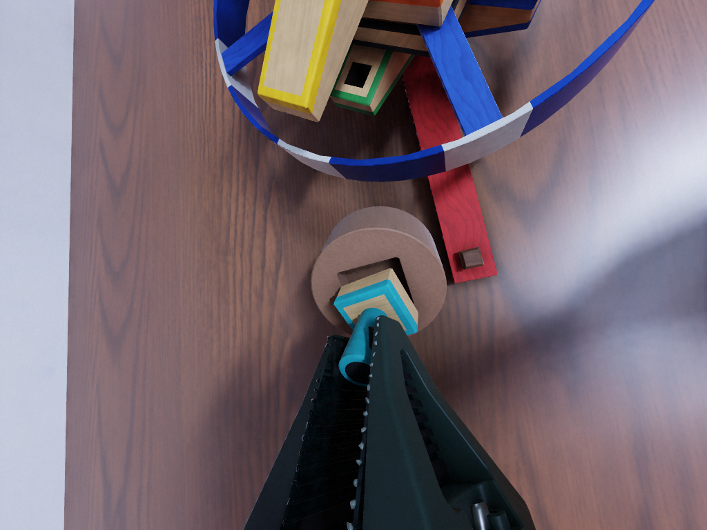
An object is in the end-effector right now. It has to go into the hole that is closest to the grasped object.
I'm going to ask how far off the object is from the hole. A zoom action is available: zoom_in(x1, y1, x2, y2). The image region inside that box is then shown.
zoom_in(300, 180, 510, 390)
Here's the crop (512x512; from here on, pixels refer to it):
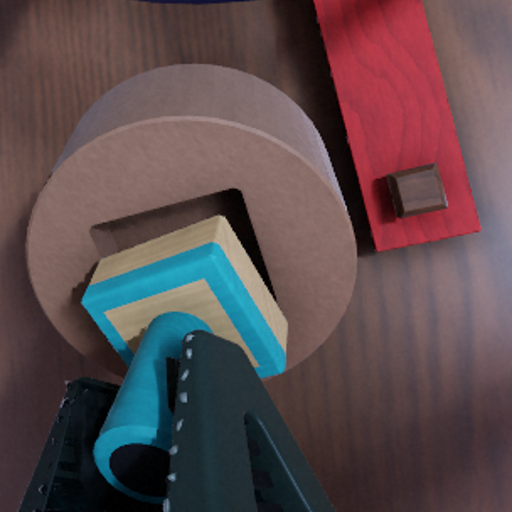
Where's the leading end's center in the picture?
x=193, y=289
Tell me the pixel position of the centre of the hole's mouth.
x=186, y=272
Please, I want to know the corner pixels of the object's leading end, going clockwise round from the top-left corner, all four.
x=98, y=257, x=223, y=210, x=290, y=323, x=167, y=356
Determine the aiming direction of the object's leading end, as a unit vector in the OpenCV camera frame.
[0.24, -0.52, 0.82]
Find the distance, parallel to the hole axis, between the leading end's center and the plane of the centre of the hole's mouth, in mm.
5 mm
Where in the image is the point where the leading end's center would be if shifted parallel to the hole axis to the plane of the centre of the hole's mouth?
x=194, y=276
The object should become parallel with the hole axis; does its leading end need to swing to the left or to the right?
left
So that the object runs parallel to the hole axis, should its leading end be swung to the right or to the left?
left
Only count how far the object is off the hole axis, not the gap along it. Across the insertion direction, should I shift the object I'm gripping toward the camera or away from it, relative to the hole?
I should shift it toward the camera.
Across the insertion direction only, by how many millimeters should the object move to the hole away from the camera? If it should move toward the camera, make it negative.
-1 mm
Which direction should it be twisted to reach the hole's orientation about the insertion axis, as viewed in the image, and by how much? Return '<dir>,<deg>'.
clockwise,10.6
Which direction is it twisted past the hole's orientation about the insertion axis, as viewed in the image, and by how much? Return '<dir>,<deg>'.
counterclockwise,10.6
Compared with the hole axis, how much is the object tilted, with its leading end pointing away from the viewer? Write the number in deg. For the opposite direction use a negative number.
-3.6
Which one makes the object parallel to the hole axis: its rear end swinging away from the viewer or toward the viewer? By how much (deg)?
3.6° toward
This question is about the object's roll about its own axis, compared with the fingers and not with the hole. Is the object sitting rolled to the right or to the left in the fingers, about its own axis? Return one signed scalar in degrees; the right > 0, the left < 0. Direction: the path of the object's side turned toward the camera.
+6.3
